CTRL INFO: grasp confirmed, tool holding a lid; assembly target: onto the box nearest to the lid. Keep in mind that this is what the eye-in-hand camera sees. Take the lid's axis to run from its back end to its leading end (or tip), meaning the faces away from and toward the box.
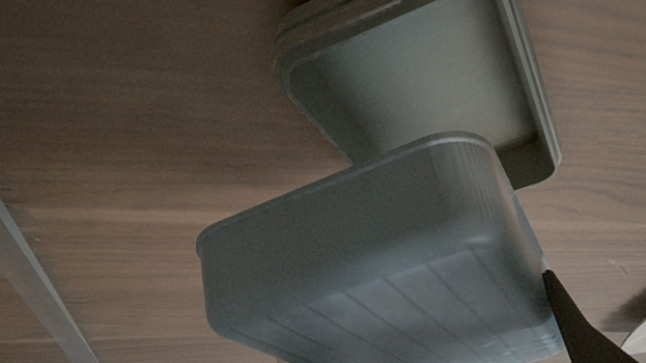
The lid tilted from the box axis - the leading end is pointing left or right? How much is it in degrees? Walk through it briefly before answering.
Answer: Leading end at [408, 270]
20 mm back along its center line: [421, 331]
If it were straight, that would be at [418, 331]
The difference has a component of 3.8 px right
At about 3.43 px/mm, that's 3.8 / 3.43 = 1.1 mm
Its back end leans asin(1.1 / 20) = 3° that way, so its leading end points left
=> 3° left
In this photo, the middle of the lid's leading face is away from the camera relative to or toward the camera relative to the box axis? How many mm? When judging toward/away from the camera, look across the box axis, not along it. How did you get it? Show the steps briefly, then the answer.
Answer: Leading end at [408, 270], box at [440, 134]
Gap along the axis ≈ 56.9 mm
Pushed straight on, it lands at [386, 126]
Its miss has a component of 17.4 px toward the camera
Scale that way ≈ 1.73 px/mm
Offset = 17.4 / 1.73 = 10.1 mm
=> 10.1 mm toward
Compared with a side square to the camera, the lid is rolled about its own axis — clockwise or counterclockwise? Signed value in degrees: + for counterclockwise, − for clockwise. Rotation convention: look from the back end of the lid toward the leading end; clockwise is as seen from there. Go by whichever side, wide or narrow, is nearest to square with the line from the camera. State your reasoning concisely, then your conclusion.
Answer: Across its leading end, its midline runs from [299, 307] to [531, 227]
Square to the camera, that would run from [285, 296] to [533, 243]
So it's rolled about 16° counterclockwise
=> 16
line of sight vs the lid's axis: 66°
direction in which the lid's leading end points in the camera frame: [-0.17, -0.85, 0.49]
